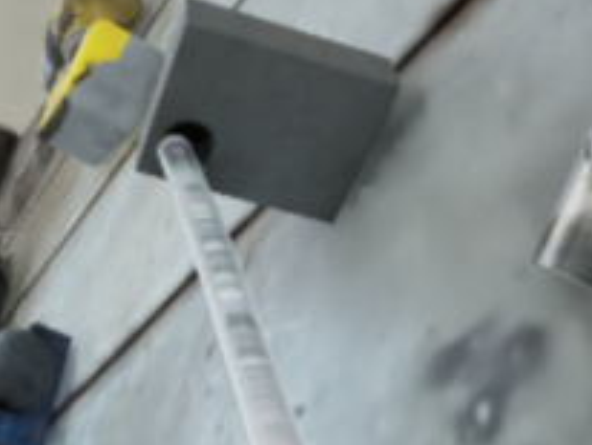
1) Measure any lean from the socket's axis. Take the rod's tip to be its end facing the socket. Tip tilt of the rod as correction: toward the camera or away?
As correction, the tip should be tilted 3° toward the camera.
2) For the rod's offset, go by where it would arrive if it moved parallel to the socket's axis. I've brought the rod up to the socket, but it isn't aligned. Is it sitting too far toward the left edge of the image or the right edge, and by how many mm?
The left edge, 3.7 mm
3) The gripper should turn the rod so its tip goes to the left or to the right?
So the tip goes to the right.
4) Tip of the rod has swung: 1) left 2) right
1
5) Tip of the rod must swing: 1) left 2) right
2
